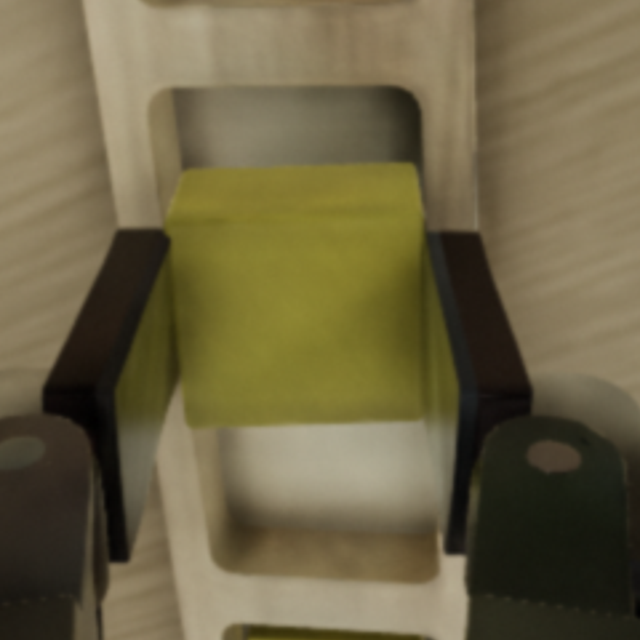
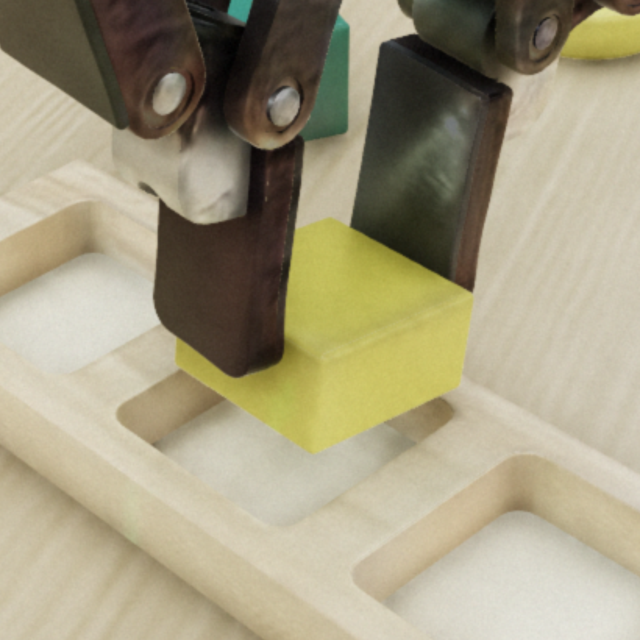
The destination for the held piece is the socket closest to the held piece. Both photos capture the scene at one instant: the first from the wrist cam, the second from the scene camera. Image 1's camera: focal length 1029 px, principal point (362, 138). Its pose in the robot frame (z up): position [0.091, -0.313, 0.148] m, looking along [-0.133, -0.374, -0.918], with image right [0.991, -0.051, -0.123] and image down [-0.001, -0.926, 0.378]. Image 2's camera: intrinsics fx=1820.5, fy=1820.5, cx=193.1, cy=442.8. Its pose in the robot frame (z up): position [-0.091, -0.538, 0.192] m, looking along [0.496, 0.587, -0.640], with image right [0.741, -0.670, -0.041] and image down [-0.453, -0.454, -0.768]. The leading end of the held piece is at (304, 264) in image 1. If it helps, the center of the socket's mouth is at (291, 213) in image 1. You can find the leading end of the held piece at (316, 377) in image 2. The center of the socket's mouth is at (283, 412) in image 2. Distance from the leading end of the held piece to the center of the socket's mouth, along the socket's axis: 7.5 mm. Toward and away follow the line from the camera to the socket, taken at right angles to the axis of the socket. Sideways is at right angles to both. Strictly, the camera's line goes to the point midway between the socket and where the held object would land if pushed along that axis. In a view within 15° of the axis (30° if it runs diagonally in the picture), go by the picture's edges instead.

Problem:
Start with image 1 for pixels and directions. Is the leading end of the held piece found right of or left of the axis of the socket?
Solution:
right

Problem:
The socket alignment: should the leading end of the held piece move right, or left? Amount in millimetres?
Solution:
4.4 mm left

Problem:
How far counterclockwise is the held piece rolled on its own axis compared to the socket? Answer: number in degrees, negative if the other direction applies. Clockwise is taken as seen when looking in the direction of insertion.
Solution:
-1

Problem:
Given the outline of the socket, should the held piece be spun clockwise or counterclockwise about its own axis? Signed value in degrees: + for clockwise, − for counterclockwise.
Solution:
-1

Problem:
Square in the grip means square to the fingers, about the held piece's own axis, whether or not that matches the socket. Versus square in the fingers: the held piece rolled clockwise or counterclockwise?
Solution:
counterclockwise

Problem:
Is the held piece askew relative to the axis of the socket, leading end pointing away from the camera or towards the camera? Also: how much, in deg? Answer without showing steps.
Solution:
4° away

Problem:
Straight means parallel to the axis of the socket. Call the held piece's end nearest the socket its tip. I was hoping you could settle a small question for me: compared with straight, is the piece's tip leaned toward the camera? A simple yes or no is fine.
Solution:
No

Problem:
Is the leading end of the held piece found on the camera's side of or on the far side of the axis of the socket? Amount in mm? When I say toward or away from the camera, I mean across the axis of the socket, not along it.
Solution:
2.8 mm to the far side

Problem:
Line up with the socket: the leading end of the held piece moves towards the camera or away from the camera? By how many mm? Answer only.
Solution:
2.8 mm towards

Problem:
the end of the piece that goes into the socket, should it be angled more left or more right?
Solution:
right

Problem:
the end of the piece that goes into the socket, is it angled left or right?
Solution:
left
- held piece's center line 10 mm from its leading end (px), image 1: (301, 300)
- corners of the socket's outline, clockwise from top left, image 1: (144, 88), (421, 85), (429, 330), (176, 324)
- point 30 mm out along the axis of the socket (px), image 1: (244, 324)
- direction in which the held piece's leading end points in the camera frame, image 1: [-0.02, -0.36, 0.93]
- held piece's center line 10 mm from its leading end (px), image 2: (322, 320)
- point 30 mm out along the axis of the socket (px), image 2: (281, 250)
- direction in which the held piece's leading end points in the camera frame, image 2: [-0.06, 0.83, 0.56]
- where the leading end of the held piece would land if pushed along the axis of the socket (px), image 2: (316, 415)
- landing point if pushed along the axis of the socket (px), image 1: (313, 239)

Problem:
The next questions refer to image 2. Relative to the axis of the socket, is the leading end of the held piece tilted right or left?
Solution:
left

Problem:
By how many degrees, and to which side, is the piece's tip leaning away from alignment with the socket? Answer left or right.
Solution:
5 degrees, left

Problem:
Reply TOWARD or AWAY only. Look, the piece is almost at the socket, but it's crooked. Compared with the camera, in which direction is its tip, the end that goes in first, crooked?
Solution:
TOWARD

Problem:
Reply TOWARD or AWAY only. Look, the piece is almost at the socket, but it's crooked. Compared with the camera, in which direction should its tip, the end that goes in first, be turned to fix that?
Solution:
AWAY
